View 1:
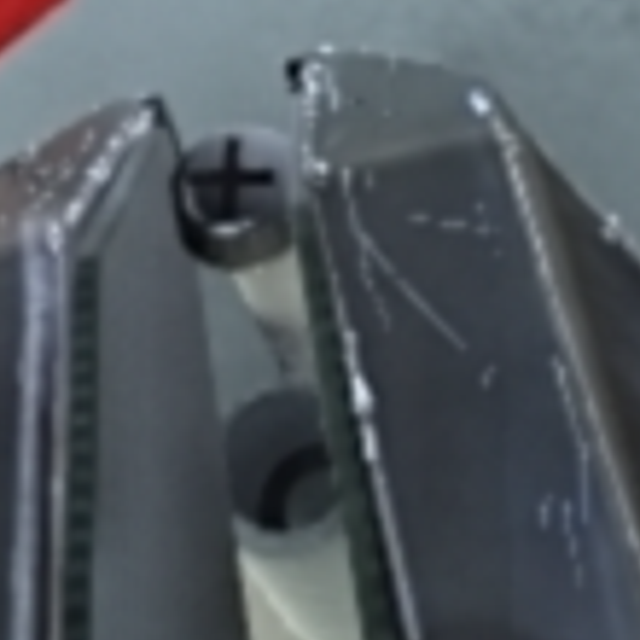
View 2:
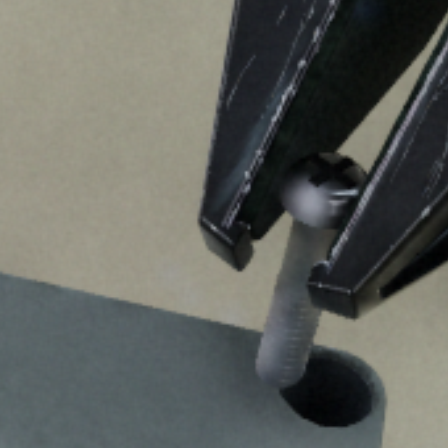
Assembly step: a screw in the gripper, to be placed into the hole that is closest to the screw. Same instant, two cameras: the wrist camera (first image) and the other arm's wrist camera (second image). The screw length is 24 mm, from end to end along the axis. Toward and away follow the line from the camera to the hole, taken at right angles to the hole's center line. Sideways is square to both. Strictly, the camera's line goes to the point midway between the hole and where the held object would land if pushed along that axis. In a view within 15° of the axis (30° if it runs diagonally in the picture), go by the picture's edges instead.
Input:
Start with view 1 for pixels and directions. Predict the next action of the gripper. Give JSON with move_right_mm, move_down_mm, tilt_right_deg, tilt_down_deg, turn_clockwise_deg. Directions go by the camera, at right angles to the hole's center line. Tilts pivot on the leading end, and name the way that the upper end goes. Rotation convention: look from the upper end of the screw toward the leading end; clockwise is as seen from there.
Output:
{"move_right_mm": -3.1, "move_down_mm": 4.0, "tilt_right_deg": -4, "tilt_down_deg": 0, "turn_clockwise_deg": 0}
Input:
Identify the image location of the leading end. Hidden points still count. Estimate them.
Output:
[321, 365]
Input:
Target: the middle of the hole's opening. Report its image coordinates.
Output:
[283, 456]
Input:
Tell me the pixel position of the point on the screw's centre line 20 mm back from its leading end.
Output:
[248, 213]
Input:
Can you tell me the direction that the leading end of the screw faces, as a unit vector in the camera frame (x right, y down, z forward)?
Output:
[0.27, 0.54, 0.79]
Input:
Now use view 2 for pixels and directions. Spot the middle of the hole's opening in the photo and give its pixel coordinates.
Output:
[327, 388]
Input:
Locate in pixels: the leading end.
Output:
[278, 374]
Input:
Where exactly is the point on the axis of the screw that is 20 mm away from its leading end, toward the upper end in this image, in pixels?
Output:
[322, 208]
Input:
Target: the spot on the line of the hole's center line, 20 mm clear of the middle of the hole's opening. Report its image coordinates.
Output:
[389, 234]
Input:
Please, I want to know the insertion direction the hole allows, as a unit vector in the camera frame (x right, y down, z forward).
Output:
[-0.03, 0.62, 0.79]
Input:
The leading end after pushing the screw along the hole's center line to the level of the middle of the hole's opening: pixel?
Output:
[271, 391]
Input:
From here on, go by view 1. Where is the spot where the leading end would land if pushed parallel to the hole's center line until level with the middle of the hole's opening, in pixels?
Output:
[332, 381]
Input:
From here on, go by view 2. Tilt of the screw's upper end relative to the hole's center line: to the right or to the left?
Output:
left
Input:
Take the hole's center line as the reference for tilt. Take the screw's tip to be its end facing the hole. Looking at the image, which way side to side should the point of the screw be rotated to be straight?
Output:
Left
